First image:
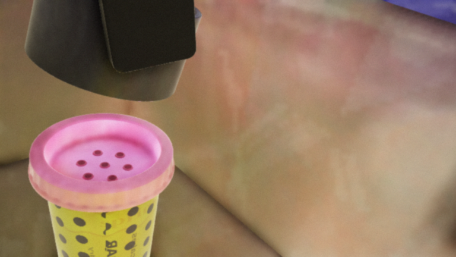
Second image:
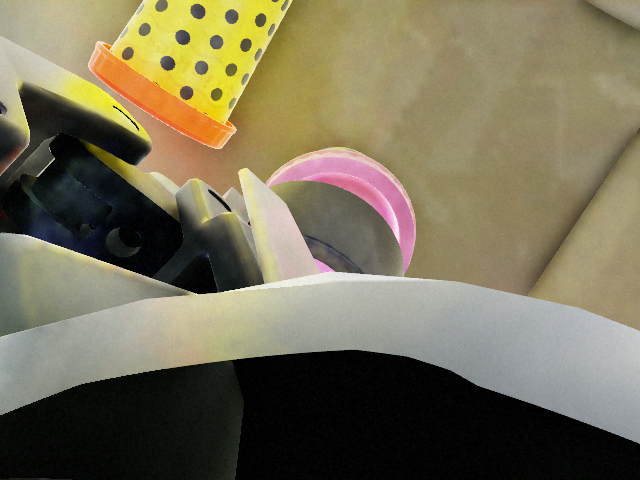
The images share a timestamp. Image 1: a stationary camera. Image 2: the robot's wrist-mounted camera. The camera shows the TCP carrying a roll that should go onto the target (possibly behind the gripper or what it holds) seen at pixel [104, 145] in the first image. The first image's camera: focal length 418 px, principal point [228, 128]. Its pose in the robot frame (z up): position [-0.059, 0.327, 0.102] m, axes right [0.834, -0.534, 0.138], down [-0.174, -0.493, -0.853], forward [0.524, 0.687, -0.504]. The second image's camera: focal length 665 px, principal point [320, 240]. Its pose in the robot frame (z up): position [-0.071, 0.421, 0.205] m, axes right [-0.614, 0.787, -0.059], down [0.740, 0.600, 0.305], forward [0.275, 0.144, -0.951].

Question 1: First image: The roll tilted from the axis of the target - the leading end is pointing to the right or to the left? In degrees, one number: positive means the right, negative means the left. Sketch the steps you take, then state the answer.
Leading end at [104, 67]
10 mm back along its center line: [113, 37]
If it were straight, that would be at [104, 36]
The difference has a component of 8.9 px to the right
At about 3.45 px/mm, that's 8.9 / 3.45 = 2.6 mm
Its tail end leans asin(2.6 / 10) = 15° that way, so its leading end points to the left
Final answer: -15
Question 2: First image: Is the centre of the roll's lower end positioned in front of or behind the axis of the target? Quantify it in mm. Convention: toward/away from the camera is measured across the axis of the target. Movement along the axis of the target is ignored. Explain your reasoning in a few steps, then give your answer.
The first image: leading end at [104, 67], target at [104, 145]
The second image: leading end at [313, 262], target at [331, 239]
Let g be the gap along the axis, d the offset away from the first image's camera, and s the offset to the right in the first image
s ≈ 0.3 mm
In the first image it looks 24.5 mm out along the axis: 0.83 g + 0.56 d = 24.5
In the second image it looks -3.8 mm across the axis (right is positive): 0.65 d - 0.76 s = -3.8
Solving: g = 33.2 mm, d = -5.5 mm
Final answer: 5.5 mm in front
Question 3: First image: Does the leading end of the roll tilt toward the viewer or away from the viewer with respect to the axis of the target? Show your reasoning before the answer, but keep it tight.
Leading end at [104, 67]
10 mm back along its center line: [113, 37]
If it were straight, that would be at [104, 36]
The difference has a component of 0.6 px away from the viewer
At about 1.14 px/mm, that's 0.6 / 1.14 = 0.5 mm
Its tail end leans asin(0.5 / 10) = 3° that way, so its leading end points toward the viewer
Final answer: toward
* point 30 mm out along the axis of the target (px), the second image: [327, 274]
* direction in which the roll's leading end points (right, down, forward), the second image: [0.24, -0.47, 0.85]
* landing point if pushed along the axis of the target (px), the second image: [321, 225]
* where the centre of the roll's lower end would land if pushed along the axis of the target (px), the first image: [105, 154]
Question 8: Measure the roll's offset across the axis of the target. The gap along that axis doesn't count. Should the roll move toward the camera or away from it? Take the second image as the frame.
away
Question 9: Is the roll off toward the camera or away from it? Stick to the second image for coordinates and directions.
toward
